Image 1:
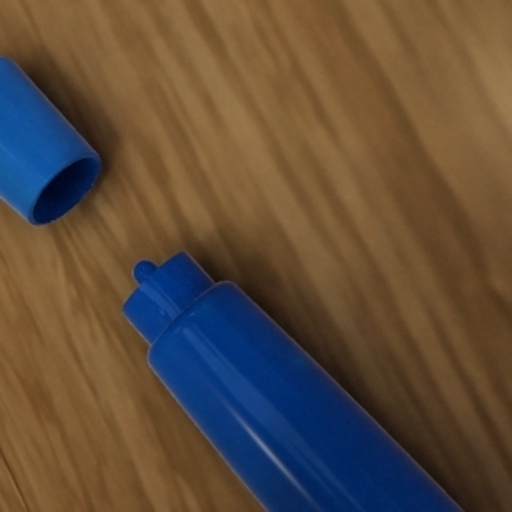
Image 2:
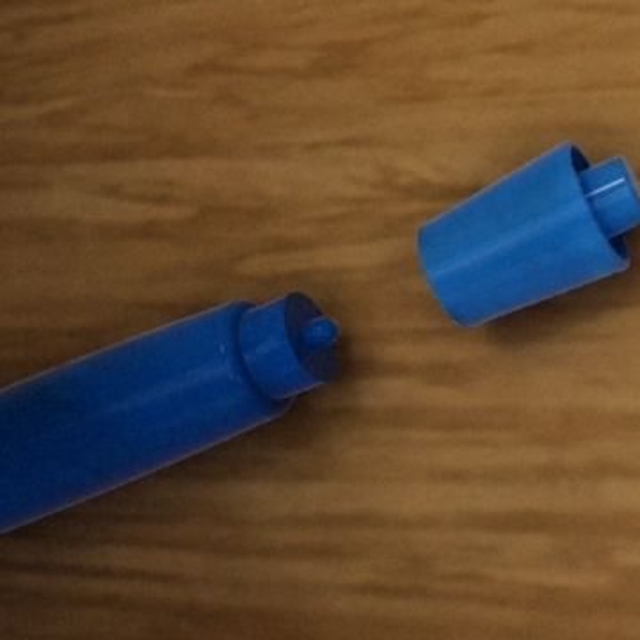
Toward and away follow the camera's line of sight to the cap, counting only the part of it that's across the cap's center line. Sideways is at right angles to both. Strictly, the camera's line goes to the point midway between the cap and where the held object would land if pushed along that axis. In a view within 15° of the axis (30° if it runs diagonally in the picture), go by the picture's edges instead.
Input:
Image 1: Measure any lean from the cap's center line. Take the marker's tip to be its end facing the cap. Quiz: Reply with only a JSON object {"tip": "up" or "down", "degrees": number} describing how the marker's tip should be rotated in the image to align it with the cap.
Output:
{"tip": "down", "degrees": 3.0}
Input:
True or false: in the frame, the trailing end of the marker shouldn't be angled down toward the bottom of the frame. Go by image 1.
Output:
True
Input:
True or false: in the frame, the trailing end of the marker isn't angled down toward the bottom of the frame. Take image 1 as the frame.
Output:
False
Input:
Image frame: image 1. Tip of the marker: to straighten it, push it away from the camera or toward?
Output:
Away
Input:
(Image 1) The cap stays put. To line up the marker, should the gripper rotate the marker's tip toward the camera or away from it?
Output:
Rotate the tip 2.5° away from the camera.
